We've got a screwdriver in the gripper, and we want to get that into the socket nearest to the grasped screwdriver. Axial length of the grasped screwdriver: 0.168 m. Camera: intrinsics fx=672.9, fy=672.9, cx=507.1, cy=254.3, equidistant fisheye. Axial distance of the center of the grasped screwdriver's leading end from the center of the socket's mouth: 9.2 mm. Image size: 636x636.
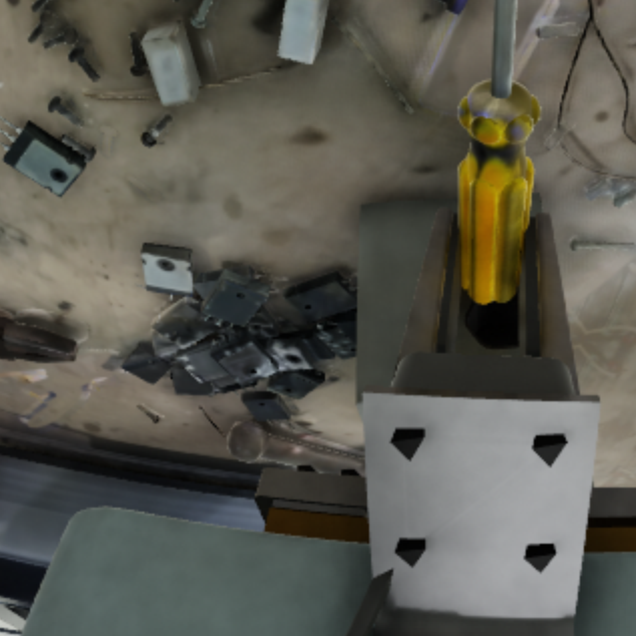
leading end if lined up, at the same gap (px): [502, 301]
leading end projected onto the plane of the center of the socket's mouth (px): [489, 302]
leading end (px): [490, 284]
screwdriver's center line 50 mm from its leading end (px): [496, 159]
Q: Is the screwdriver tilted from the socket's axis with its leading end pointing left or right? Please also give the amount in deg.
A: left, 1°
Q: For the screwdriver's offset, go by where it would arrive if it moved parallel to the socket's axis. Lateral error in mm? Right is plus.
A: -4 mm
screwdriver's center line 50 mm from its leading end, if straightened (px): [493, 162]
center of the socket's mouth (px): [501, 318]
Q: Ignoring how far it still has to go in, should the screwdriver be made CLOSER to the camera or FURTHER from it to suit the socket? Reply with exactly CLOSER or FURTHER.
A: CLOSER
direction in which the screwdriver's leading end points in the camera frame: [-0.05, 0.63, 0.77]
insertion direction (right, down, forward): [-0.03, 0.62, 0.78]
